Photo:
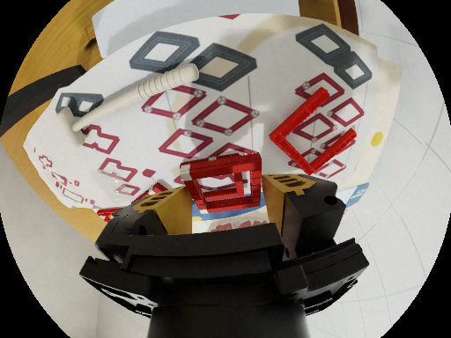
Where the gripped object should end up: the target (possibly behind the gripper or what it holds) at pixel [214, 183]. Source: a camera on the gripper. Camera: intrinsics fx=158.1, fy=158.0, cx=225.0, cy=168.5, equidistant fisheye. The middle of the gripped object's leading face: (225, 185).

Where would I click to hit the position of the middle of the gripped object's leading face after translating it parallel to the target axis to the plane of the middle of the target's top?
(224, 167)
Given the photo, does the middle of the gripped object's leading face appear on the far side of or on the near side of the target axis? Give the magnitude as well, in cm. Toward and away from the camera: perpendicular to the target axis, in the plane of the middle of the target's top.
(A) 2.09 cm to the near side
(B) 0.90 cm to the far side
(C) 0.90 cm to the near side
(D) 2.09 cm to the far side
A
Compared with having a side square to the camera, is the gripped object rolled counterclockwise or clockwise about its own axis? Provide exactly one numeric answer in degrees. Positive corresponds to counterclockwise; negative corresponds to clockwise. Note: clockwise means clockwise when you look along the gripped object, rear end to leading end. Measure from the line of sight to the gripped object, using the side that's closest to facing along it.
6
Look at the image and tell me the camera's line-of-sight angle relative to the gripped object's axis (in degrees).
51°
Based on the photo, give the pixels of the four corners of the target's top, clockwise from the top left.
(178, 168), (239, 157), (244, 195), (196, 202)
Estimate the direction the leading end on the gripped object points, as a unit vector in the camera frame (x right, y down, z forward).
[-0.05, -0.71, 0.71]
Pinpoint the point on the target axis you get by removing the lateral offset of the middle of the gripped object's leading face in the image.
(214, 200)
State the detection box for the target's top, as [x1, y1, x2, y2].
[178, 157, 244, 202]
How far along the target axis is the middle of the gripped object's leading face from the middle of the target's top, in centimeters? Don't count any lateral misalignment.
2.17 cm
